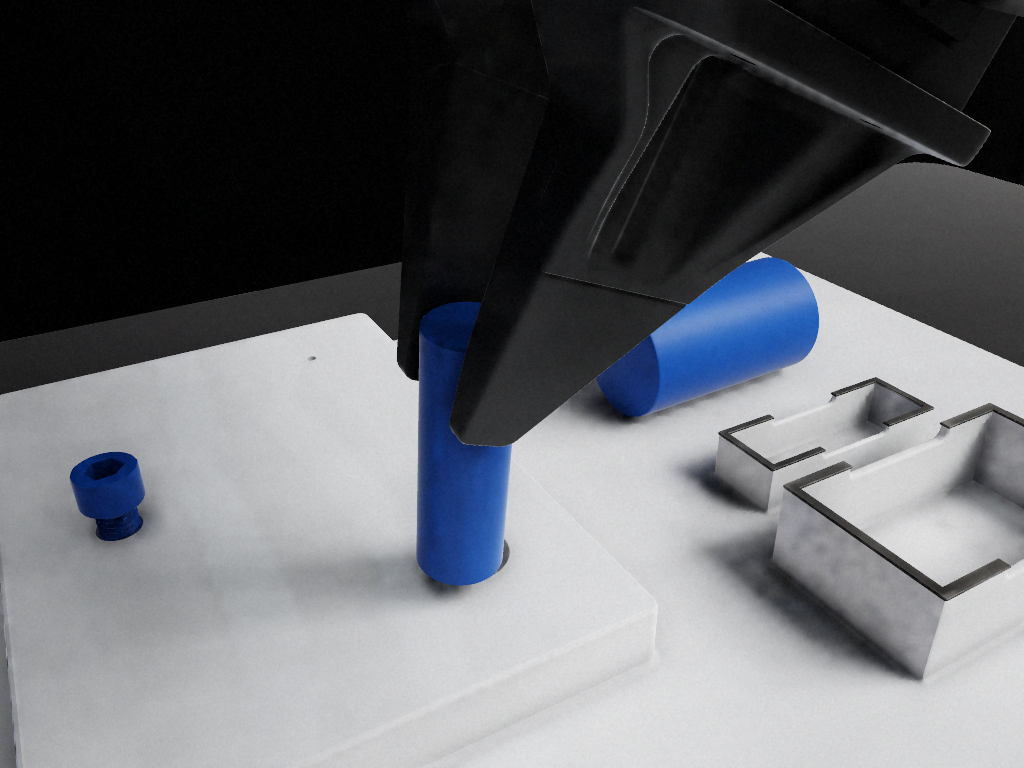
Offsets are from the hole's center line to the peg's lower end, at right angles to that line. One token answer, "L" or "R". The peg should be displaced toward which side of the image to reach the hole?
R
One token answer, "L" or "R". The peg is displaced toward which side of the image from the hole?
L
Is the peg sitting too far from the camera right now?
No
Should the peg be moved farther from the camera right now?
Yes
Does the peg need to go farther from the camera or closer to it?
Farther from the camera, by 7.5 mm.
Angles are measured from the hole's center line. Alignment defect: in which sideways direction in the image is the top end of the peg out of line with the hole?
Right
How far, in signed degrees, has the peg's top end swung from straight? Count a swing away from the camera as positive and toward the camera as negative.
-4°
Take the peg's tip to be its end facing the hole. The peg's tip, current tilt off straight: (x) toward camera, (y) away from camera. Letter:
y
